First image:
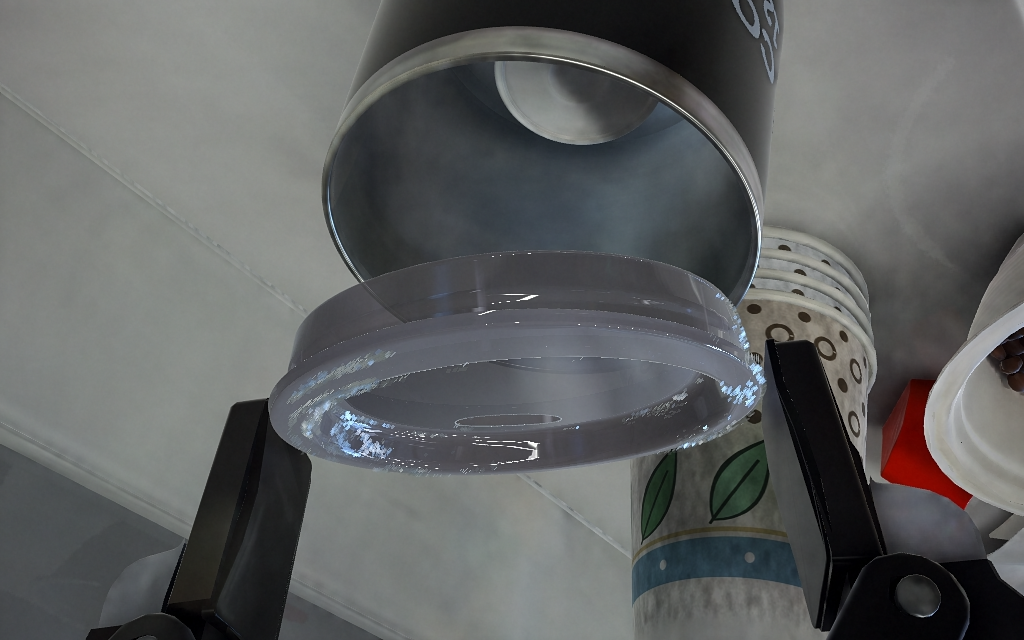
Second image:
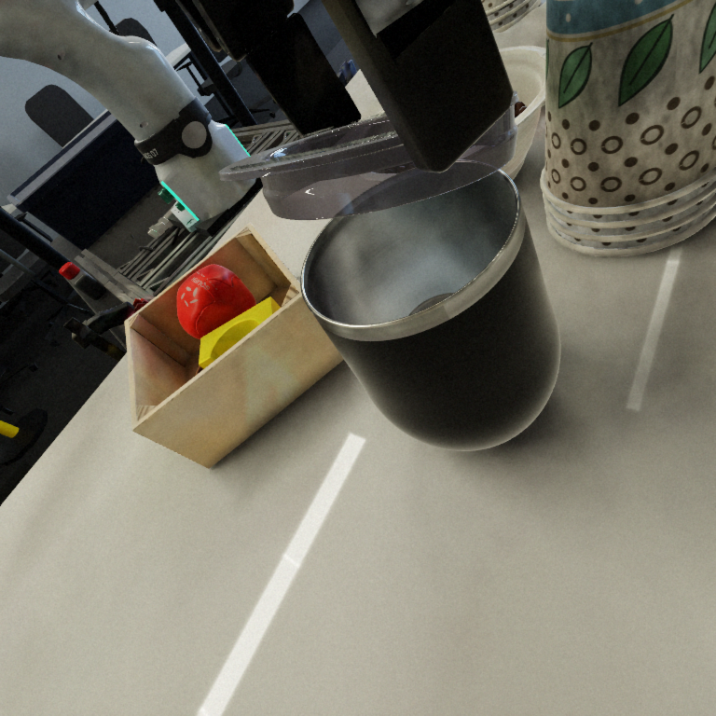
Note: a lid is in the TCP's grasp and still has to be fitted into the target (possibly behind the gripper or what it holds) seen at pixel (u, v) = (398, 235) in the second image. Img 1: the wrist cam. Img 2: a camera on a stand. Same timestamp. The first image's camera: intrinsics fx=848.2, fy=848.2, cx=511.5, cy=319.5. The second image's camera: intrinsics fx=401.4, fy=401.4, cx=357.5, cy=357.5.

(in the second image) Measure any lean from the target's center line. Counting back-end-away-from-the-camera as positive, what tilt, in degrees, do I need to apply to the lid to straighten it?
-16 degrees
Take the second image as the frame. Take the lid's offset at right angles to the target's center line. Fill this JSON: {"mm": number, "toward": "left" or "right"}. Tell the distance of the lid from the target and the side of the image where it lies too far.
{"mm": 4.0, "toward": "right"}
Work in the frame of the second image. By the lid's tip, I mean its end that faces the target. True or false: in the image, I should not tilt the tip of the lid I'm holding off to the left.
True
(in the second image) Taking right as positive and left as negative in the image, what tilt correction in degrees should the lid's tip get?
16°
